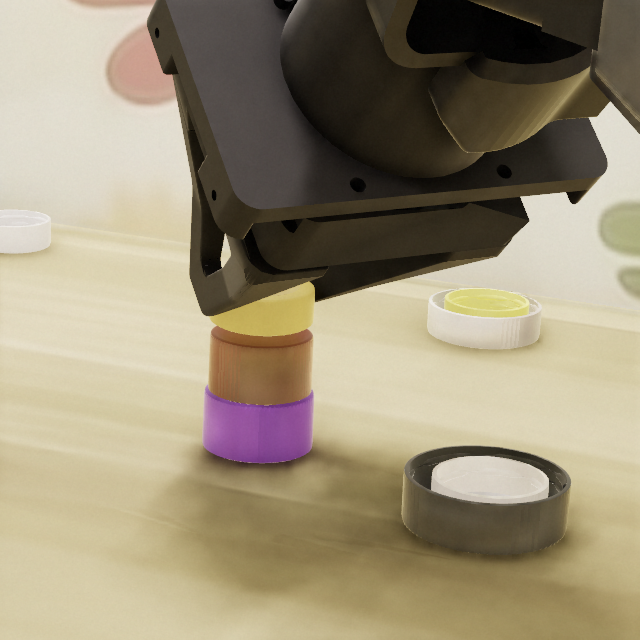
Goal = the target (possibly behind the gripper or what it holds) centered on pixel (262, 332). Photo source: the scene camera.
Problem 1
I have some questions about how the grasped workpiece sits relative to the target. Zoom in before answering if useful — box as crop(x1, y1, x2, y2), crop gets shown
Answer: crop(130, 220, 340, 430)
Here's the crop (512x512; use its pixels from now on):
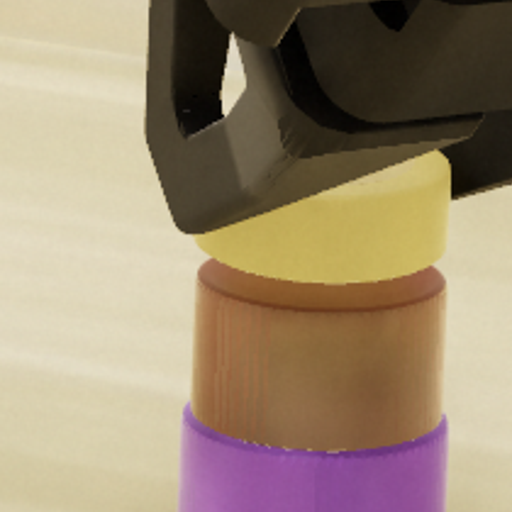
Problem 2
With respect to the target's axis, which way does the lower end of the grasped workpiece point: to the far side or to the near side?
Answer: Far side
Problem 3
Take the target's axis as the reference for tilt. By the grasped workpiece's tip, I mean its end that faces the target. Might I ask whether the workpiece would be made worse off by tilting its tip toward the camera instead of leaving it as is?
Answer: No
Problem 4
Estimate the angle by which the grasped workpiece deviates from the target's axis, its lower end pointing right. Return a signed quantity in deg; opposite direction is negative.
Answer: -0.6
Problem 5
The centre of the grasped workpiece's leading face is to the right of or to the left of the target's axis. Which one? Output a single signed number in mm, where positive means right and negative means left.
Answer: -0.4
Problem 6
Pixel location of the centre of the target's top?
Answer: [321, 273]
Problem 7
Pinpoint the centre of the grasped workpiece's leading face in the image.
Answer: [320, 239]
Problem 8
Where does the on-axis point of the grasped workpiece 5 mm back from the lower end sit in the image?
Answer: [322, 198]
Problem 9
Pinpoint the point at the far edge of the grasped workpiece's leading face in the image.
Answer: [321, 197]
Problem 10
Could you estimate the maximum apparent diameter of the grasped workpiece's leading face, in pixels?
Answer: 256 px
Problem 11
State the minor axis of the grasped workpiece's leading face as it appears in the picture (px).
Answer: 86 px
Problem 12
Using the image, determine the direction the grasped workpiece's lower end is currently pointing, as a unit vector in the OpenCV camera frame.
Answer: [-0.06, 0.94, 0.34]
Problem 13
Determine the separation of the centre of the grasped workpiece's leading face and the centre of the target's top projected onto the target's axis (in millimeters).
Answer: 4.3 mm
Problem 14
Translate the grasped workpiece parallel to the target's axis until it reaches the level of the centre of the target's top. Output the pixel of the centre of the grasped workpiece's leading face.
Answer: [318, 275]
